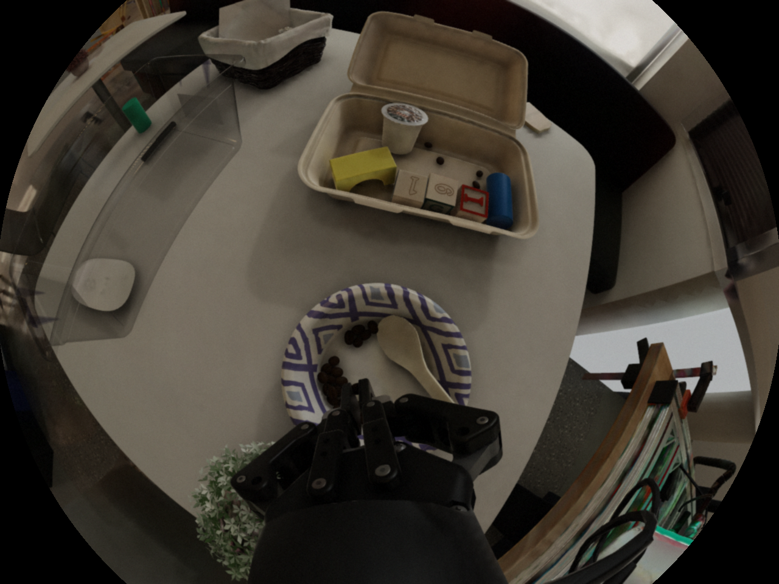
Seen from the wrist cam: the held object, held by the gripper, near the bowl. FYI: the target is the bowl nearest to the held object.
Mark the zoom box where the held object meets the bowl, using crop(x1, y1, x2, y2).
crop(180, 230, 530, 580)
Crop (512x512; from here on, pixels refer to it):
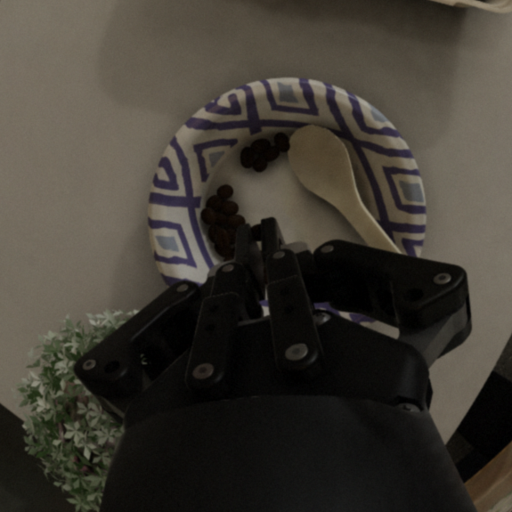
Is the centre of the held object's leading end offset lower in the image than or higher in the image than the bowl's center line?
lower
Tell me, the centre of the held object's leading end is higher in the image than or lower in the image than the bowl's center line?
lower
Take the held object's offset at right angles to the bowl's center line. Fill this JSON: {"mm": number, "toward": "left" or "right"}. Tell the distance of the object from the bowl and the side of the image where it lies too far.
{"mm": 17.0, "toward": "left"}
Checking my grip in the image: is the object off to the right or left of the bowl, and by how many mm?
Left, 17.0 mm
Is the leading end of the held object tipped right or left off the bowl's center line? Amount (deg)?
left, 3°
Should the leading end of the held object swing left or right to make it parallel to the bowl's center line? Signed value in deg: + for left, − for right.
-3
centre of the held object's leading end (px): (259, 230)
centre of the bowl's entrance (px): (292, 219)
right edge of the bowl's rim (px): (413, 215)
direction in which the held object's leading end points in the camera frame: [-0.18, -0.05, 0.98]
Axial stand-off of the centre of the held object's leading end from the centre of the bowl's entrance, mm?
Can't tell exactly when looking along the axis: about 0 to 17 mm. A look from the side would settle it.
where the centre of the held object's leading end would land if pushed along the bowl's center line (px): (259, 229)
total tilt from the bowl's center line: 16°
